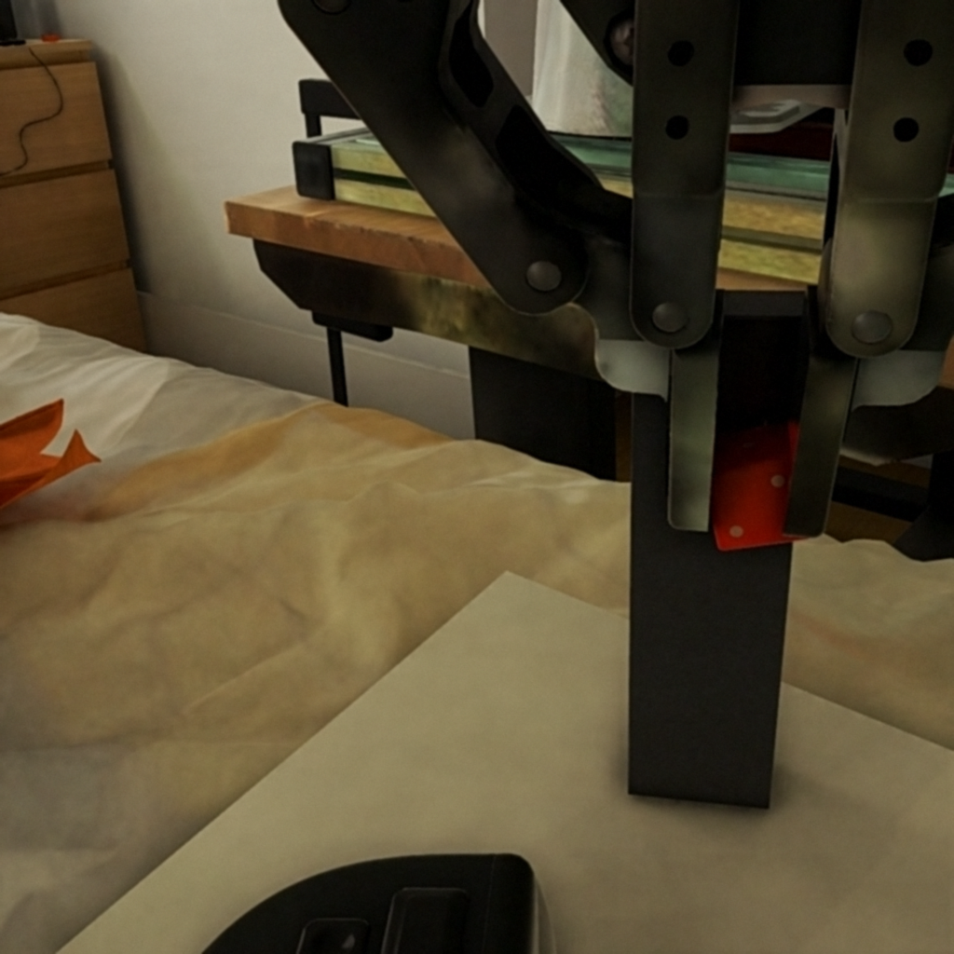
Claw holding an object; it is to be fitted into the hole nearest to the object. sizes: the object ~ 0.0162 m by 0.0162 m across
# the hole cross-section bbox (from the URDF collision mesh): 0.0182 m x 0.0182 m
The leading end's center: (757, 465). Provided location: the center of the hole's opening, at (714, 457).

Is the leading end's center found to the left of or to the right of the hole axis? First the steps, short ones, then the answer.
Leading end at (757, 465), hole at (714, 457)
Gap along the axis ≈ 4.2 mm
Pushed straight in, it lands at (756, 456)
Its miss has a component of 42.1 px right
Scale that way ≈ 5.49 px/mm
Offset = 42.1 / 5.49 = 7.7 mm
=> Right
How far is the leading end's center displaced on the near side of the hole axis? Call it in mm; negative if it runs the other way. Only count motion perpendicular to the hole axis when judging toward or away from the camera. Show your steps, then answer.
Leading end at (757, 465), hole at (714, 457)
Gap along the axis ≈ 4.2 mm
Pushed straight in, it lands at (756, 456)
Its miss has a component of 1.0 px to the near side
Scale that way ≈ 4.81 px/mm
Offset = 1.0 / 4.81 = 0.2 mm
=> 0.2
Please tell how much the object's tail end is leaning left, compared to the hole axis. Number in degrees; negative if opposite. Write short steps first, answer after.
Leading end at (757, 465)
10 mm back along its center line: (756, 490)
If it were straight, that would be at (758, 491)
The difference has a component of 1.2 px left
At about 5.91 px/mm, that's 1.2 / 5.91 = 0.2 mm
Its tail end leans asin(0.2 / 10) = 1° that way, so its leading end points right
=> 1
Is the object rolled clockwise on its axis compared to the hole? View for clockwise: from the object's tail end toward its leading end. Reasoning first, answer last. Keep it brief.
Across its leading end, its midline runs from (713, 472) to (802, 458)
Matched to the hole, that would run from (712, 463) to (802, 468)
So it's rolled about 13° counterclockwise
=> No
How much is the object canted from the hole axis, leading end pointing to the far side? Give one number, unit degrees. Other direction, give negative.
1
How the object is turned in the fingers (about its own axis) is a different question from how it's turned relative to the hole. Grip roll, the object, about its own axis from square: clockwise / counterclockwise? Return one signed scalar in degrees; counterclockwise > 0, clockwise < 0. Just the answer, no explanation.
15
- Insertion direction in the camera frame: [0.21, -0.45, 0.87]
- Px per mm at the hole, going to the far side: 4.8
